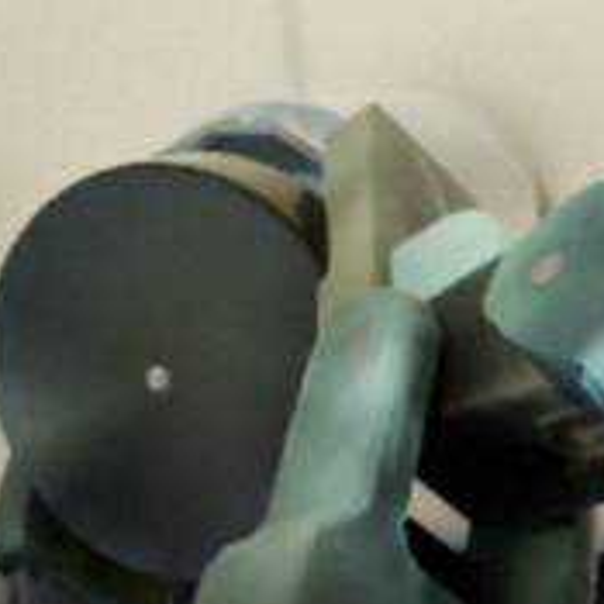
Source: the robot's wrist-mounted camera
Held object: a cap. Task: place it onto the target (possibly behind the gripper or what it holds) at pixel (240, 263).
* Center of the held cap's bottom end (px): (213, 352)
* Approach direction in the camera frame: [0.42, -0.14, 0.90]
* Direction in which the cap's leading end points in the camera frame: [0.42, -0.17, 0.89]
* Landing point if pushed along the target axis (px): (311, 309)
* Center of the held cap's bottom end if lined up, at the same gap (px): (132, 296)

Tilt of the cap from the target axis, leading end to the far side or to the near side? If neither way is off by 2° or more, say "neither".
neither

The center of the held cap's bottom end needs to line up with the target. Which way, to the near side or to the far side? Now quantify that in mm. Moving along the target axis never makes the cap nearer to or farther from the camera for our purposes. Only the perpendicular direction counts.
7.4 mm to the far side

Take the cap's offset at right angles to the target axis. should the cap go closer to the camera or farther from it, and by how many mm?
farther from the camera, 7.4 mm

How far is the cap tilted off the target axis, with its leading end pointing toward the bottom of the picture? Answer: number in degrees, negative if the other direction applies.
-1.8

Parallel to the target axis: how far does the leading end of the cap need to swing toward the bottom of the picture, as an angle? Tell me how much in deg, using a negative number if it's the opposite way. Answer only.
1.8
